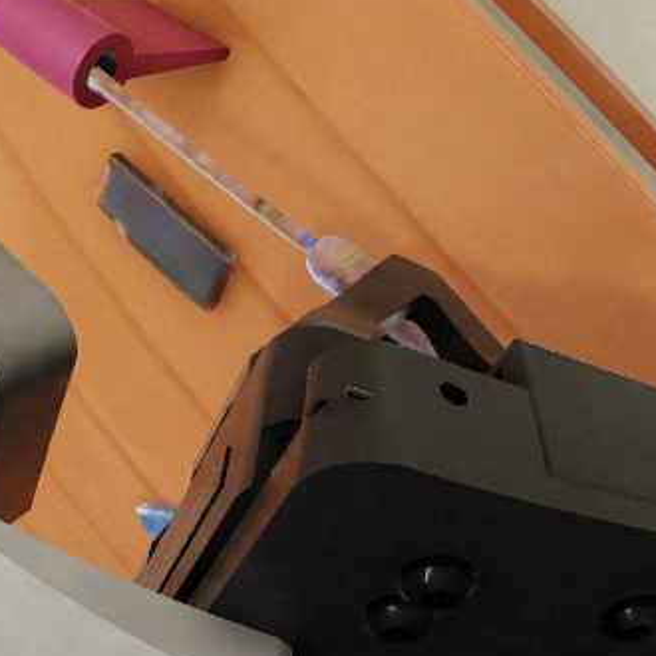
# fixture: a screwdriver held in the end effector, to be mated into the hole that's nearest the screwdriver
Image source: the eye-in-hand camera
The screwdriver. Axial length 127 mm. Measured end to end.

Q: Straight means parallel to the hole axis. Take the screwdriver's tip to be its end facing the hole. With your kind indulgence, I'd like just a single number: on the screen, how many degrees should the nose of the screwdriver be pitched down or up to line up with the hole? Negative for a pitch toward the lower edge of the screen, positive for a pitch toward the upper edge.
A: -4°

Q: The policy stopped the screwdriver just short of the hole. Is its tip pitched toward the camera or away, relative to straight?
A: Its tip is pitched toward the camera.

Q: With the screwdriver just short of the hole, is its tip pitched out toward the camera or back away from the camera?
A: Out toward the camera

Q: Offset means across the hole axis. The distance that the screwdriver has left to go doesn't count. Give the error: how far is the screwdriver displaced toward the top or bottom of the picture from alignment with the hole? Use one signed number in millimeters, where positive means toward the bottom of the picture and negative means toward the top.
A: +2 mm

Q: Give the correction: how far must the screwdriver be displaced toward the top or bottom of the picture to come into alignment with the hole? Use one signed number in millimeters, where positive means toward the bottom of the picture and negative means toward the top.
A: -2 mm

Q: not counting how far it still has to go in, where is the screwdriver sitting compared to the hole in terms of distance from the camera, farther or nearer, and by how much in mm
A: nearer, 5 mm

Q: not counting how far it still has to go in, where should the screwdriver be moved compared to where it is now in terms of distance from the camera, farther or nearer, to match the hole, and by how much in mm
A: farther, 5 mm
